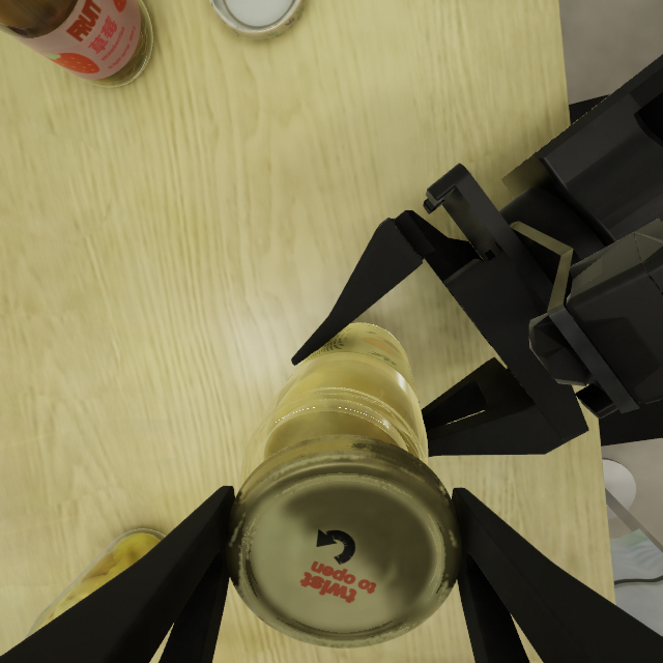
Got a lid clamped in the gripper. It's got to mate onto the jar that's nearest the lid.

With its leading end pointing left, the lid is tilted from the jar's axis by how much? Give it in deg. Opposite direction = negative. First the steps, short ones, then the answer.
Leading end at [342, 534]
10 mm back along its center line: [343, 567]
If it were straight, that would be at [338, 562]
The difference has a component of 5.8 px right
At about 4.49 px/mm, that's 5.8 / 4.49 = 1.3 mm
Its back end leans asin(1.3 / 10) = 7° that way, so its leading end points left
=> +7
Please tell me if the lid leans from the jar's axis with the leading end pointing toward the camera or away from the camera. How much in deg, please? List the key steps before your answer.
If it were straight, the lid would be seen about 36° from end-on
It's seen about 42° from end-on
Its back end leans 42 - 36 = 6° away from the camera, so its leading end points toward the camera
=> 6° toward
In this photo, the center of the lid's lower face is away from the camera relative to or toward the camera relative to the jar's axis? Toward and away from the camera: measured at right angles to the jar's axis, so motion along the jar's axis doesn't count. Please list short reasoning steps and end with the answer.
Leading end at [342, 534], jar at [330, 494]
Gap along the axis ≈ 7.0 mm
Pushed straight on, it lands at [345, 517]
Its miss has a component of 19.4 px away from the camera
Scale that way ≈ 3.45 px/mm
Offset = 19.4 / 3.45 = 5.6 mm
=> Away
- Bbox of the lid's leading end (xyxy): [229, 433, 456, 621]
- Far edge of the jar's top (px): [315, 577]
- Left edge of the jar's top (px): [238, 473]
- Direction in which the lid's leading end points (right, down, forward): [0.01, -0.26, 0.96]
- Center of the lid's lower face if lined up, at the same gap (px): [327, 509]
